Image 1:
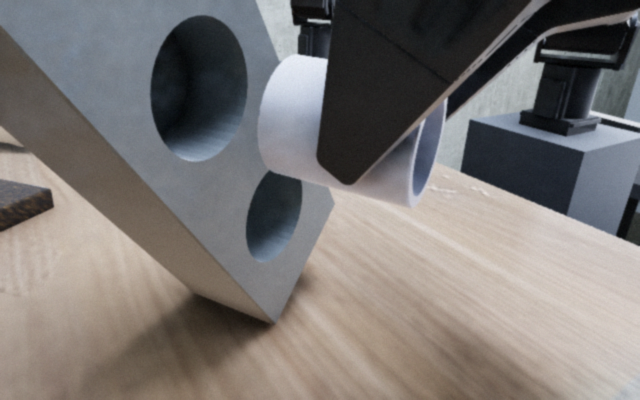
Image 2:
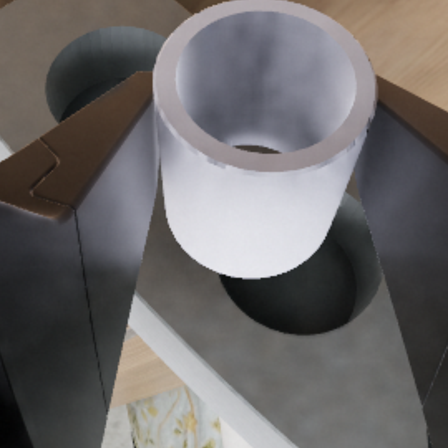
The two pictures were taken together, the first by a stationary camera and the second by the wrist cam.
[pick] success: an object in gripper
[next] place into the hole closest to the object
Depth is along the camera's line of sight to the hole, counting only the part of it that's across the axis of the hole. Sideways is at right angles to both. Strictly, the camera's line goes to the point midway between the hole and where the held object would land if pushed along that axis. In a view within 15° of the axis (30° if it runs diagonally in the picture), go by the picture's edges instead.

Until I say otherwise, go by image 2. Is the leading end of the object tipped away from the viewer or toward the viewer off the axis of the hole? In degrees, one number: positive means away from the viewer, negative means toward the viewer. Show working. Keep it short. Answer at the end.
If it were straight, the object would be seen about 26° from end-on
It's seen about 27° from end-on
Its tail end leans 27 - 26 = 1° away from the viewer, so its leading end points toward the viewer
So: -1

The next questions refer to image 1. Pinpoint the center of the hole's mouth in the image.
(205, 91)

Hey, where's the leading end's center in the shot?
(288, 115)

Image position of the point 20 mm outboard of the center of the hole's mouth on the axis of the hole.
(266, 101)

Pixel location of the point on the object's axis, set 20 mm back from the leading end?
(353, 129)

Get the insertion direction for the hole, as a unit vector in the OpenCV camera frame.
[-0.88, -0.23, 0.42]

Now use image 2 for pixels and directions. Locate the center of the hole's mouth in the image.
(301, 252)

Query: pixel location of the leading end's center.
(249, 200)

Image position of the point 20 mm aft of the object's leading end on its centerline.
(256, 149)

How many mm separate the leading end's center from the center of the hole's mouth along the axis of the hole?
18.9 mm

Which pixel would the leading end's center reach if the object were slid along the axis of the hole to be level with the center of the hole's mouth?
(239, 235)

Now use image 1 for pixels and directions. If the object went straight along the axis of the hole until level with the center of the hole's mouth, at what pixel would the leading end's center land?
(235, 105)

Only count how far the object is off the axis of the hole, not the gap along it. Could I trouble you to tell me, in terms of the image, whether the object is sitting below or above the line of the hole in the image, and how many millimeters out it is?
Below, 2.4 mm

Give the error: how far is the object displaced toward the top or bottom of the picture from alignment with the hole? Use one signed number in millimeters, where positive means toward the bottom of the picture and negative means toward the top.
+2.4 mm
